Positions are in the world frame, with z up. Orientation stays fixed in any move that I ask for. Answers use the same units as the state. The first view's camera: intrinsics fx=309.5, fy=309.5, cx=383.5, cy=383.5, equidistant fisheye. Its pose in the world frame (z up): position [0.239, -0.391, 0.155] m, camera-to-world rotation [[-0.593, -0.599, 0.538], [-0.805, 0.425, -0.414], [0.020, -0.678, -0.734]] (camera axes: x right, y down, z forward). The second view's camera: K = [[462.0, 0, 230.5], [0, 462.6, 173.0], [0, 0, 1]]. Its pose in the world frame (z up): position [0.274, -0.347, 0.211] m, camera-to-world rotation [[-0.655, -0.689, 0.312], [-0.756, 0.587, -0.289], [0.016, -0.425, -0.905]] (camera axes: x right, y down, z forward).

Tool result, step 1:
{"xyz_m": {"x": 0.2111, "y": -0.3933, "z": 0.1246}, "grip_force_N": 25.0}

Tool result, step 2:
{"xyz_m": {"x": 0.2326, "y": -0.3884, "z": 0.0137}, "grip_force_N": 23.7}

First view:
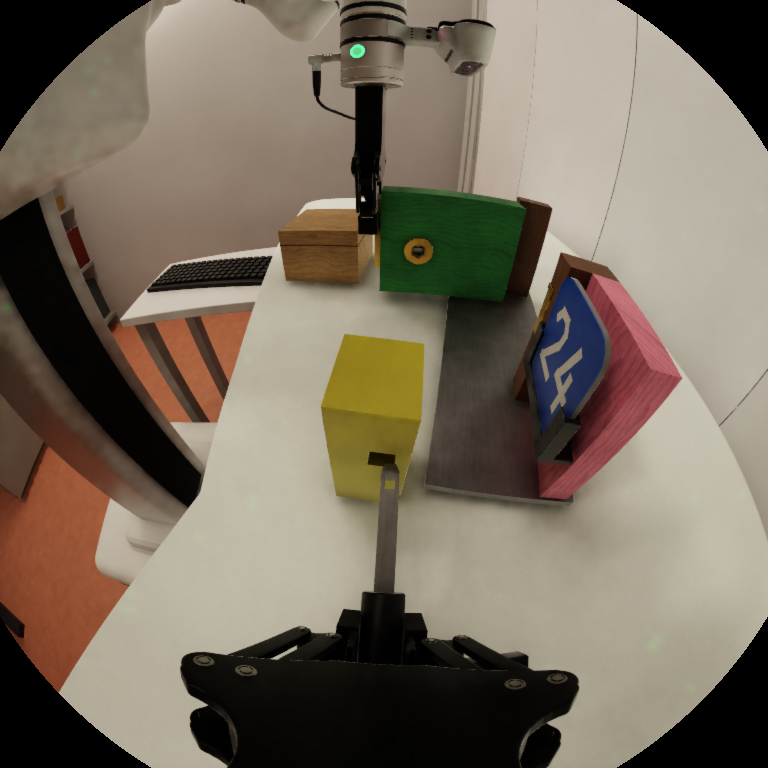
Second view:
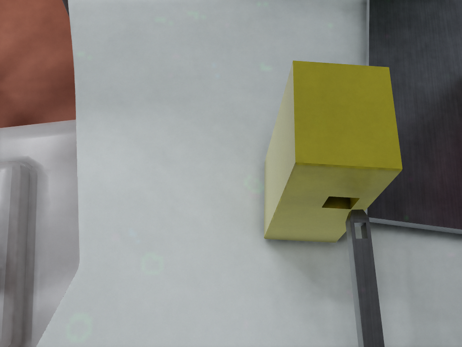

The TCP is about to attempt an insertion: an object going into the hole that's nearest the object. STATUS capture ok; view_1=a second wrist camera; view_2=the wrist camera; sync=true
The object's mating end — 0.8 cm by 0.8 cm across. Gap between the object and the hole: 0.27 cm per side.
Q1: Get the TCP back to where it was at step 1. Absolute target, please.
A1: {"x": 0.2111, "y": -0.3933, "z": 0.1246}

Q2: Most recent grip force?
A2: 23.7 N

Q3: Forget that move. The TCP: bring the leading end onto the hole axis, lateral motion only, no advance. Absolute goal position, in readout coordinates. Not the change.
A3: {"x": 0.2360, "y": -0.3848, "z": 0.0077}
